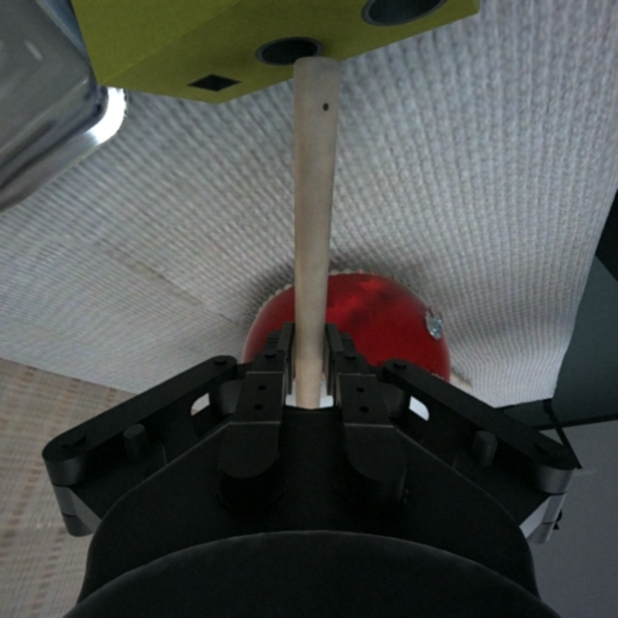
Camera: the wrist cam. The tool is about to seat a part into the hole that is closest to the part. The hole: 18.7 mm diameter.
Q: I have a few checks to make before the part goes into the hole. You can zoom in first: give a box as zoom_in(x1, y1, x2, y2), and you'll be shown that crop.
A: zoom_in(220, 0, 450, 230)
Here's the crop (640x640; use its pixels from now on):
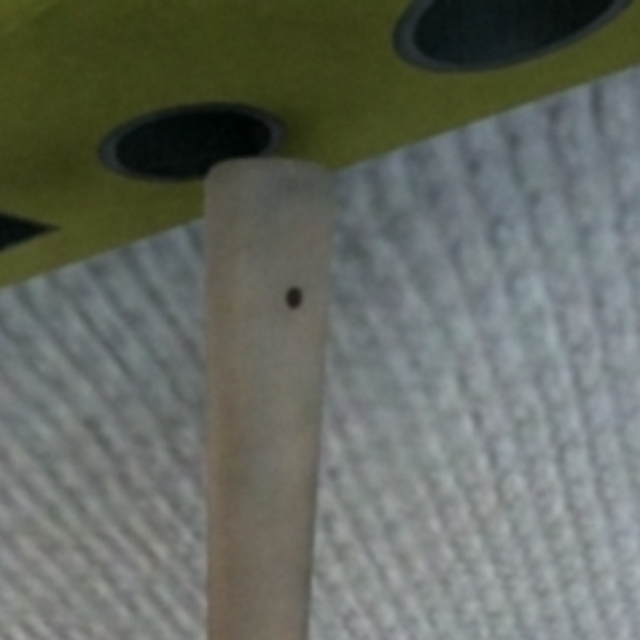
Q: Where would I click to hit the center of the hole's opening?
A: [193, 146]
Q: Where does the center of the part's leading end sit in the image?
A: [270, 163]
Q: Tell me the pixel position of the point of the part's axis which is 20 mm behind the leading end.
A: [265, 364]
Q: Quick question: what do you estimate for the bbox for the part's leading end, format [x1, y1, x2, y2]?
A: [207, 152, 334, 173]
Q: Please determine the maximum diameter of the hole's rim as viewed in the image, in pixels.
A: 158 px
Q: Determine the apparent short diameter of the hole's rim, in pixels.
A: 63 px
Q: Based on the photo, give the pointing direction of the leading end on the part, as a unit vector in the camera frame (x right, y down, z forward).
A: [0.02, -0.83, -0.55]
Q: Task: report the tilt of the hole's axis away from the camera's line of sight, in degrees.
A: 73 degrees
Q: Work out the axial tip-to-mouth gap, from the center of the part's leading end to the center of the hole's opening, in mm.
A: 3 mm
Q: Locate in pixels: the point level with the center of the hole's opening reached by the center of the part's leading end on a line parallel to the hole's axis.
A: [268, 127]
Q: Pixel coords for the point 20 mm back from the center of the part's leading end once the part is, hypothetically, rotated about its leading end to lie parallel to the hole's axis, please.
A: [285, 362]
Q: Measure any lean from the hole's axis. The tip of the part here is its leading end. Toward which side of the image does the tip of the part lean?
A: Right
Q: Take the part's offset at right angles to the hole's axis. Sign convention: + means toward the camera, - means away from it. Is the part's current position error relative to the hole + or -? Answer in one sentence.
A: The error is +.
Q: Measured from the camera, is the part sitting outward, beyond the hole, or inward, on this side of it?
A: Inward
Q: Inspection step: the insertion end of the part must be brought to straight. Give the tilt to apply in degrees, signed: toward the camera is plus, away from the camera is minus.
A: -10°
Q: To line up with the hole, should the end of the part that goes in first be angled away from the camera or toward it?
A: away
